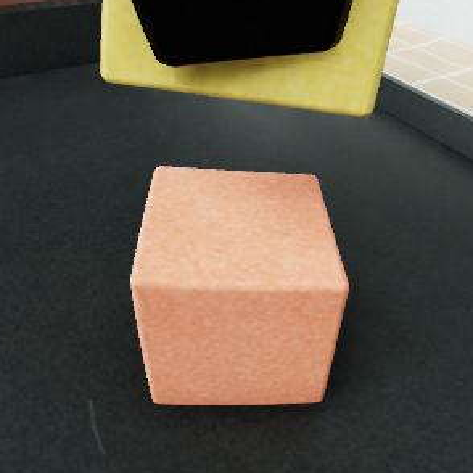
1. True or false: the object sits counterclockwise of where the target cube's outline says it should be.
False.
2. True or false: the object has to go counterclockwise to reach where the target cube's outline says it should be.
True.
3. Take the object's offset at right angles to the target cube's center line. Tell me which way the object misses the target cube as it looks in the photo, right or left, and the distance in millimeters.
Left, 0.6 millimeters
